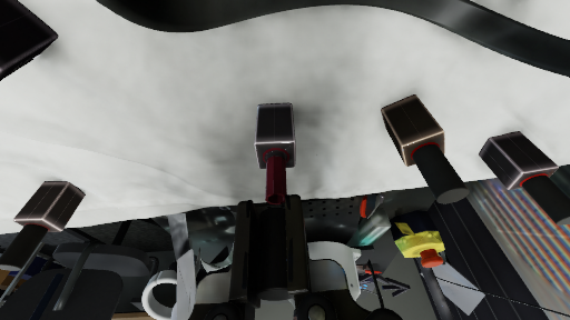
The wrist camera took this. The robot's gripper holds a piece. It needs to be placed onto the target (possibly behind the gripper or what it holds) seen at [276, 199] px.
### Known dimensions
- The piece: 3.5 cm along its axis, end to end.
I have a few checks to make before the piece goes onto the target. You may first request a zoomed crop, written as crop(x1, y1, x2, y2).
crop(170, 100, 390, 320)
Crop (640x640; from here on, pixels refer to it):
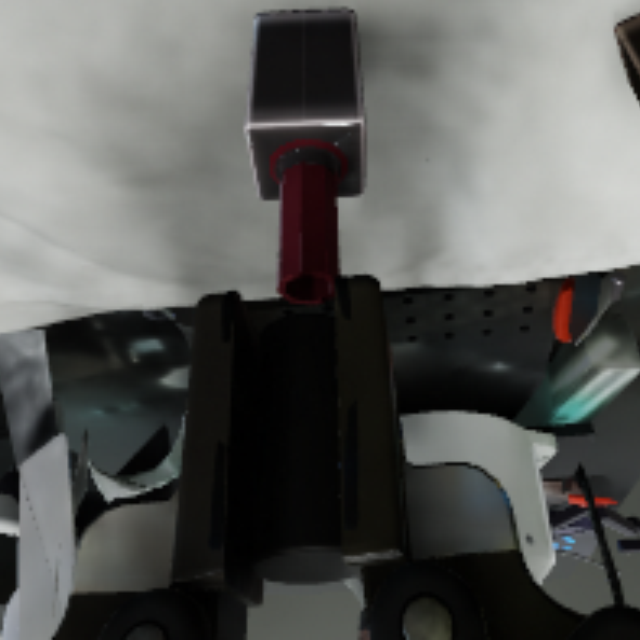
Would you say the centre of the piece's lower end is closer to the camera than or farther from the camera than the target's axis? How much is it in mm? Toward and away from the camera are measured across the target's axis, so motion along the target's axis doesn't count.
closer, 8 mm
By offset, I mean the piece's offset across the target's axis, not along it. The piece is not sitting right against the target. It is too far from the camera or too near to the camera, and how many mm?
Too near to the camera, by 8 mm.
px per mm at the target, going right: 5.1
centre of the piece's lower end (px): (307, 339)
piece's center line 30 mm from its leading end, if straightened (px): (311, 533)
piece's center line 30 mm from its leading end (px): (311, 529)
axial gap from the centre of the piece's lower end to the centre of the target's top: 15 mm
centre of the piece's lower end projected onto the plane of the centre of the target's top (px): (306, 264)
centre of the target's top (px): (308, 288)
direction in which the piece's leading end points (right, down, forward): [-0.04, -0.70, 0.71]
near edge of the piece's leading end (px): (307, 311)
